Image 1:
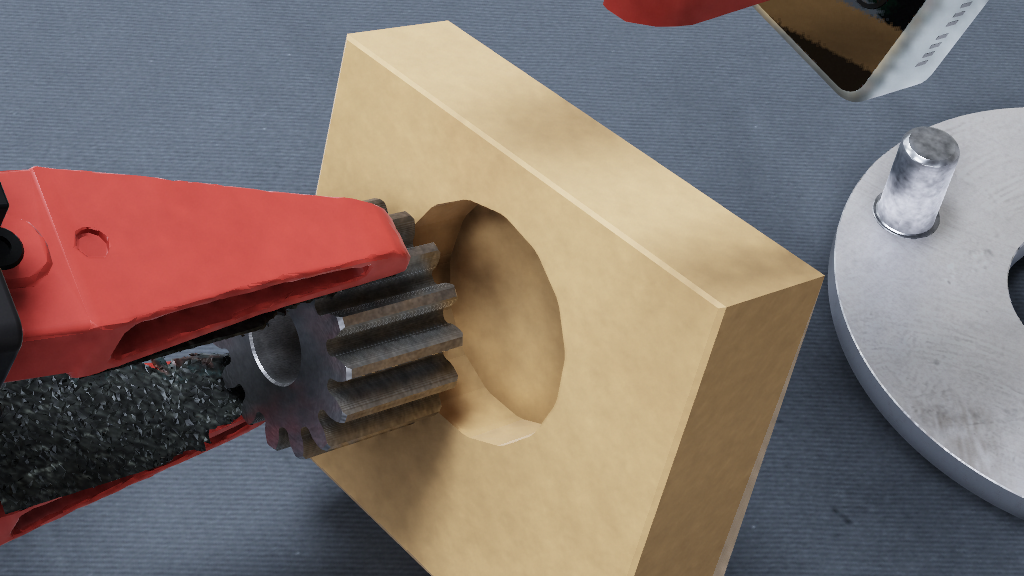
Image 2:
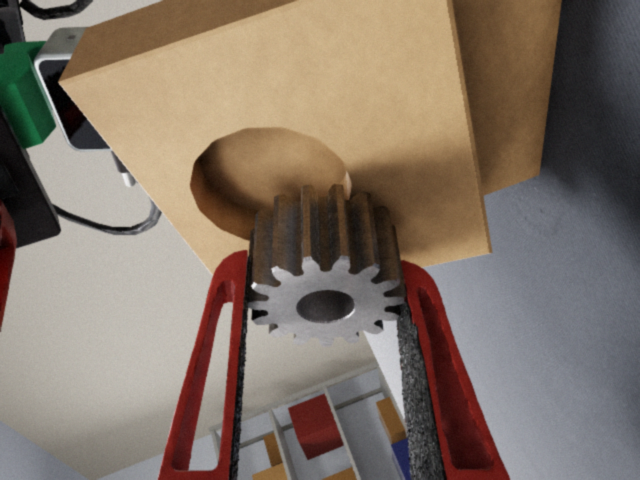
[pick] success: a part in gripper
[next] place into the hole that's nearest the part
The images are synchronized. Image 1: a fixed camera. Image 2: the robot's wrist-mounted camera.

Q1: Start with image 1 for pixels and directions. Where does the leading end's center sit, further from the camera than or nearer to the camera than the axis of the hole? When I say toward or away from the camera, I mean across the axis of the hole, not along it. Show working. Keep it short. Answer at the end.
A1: Image 1: leading end at (389,311), hole at (475,323)
Image 2: leading end at (322,234), hole at (271,191)
Let g be the gap along the axis, d the offset away from image 1's camera, and s the offset downward in image 1
s ≈ -6.3 mm
In image 1 it looks 14.4 mm out along the axis: 0.77 g + 0.64 d + 0.01 s = 14.4
In image 2 it looks 15.7 mm across the axis (right is positive): 0.92 d + 0.39 s = 15.7
Solving: g = 2.4 mm, d = 19.7 mm
Answer: further
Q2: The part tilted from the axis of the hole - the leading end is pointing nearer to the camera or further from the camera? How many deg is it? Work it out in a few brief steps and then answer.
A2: If it were straight, the part would be seen about 53° from end-on
It's seen about 54° from end-on
Its rear end leans 54 - 53 = 1° further from the camera, so its leading end points nearer to the camera
Answer: 1 degree nearer
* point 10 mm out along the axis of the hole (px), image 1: (432,336)
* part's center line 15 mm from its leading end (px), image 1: (323,329)
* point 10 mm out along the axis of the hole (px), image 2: (269,218)
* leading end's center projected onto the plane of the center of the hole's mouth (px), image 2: (322,228)
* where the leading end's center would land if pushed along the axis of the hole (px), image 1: (399,308)
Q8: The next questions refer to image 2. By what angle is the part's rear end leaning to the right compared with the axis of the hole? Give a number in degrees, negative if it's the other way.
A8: +1
